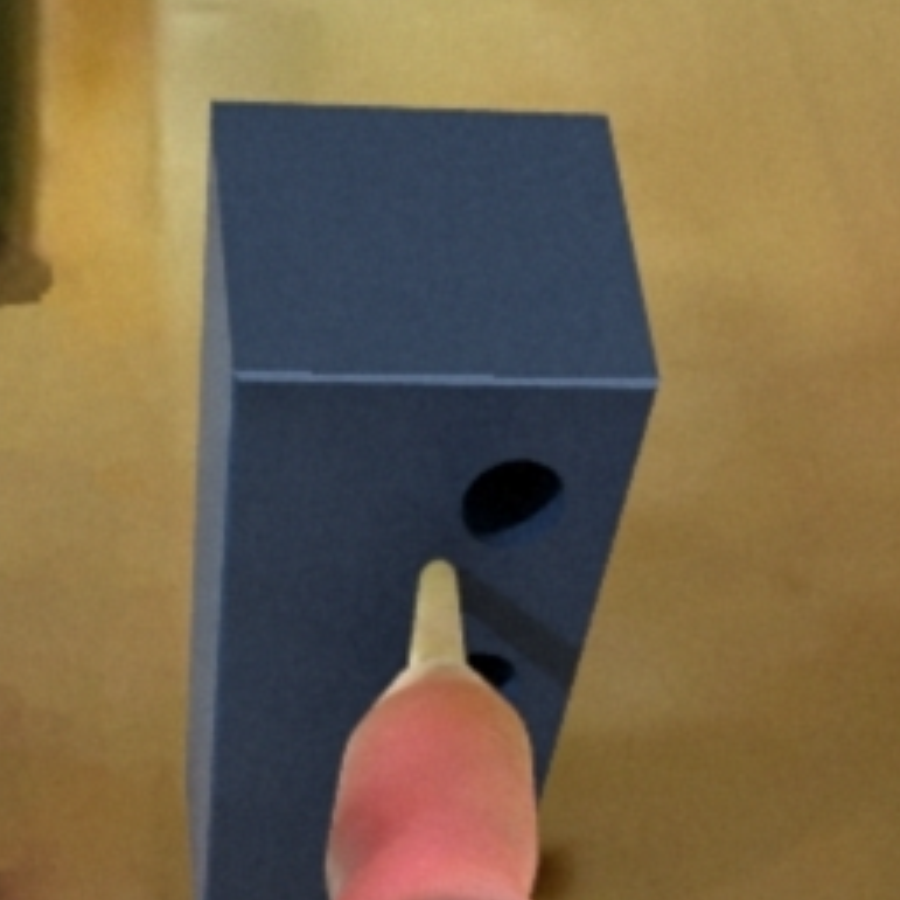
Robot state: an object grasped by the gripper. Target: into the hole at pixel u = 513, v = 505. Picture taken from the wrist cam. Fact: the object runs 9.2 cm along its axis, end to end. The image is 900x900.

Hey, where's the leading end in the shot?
[437, 579]
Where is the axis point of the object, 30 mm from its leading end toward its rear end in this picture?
[442, 802]
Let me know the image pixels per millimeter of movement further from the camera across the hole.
9.1
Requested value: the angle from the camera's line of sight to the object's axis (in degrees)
32.1°
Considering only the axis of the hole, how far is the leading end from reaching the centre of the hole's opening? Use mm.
2 mm
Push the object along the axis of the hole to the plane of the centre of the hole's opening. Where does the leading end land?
[435, 565]
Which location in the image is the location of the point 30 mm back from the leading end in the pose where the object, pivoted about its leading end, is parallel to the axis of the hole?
[475, 870]
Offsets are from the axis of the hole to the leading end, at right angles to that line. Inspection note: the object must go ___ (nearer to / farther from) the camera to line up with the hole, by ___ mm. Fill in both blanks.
Nearer to, 5 mm
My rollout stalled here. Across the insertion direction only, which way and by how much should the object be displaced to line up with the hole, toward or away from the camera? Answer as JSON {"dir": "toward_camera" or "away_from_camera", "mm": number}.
{"dir": "toward_camera", "mm": 5}
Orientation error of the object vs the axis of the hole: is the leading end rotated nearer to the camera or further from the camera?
further
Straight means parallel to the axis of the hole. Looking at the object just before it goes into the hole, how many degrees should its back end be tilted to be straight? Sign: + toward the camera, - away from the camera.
-15.2°
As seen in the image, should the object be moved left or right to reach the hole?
Right
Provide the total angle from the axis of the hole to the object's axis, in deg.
15.5°
